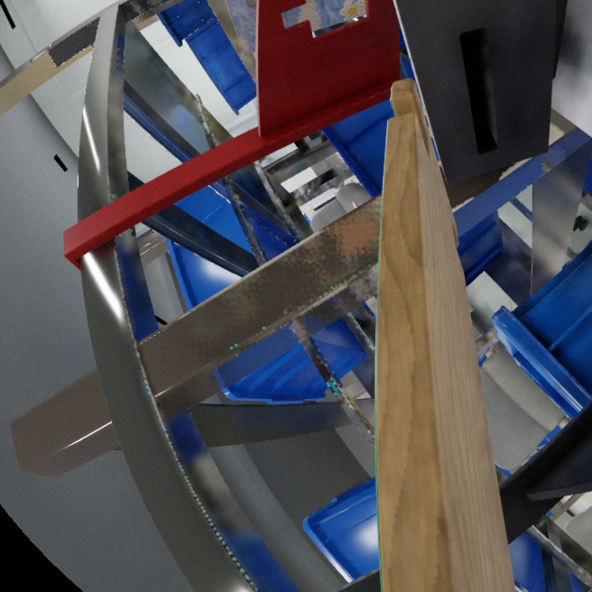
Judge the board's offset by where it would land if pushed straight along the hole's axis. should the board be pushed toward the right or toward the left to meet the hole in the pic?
toward the right
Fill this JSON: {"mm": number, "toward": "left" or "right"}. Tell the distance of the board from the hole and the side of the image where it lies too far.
{"mm": 29.2, "toward": "left"}
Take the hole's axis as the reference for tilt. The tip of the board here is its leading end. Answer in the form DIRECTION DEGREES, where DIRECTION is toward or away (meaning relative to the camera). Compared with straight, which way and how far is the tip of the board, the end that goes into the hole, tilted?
away 18
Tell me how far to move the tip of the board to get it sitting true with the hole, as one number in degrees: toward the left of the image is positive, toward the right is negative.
4°
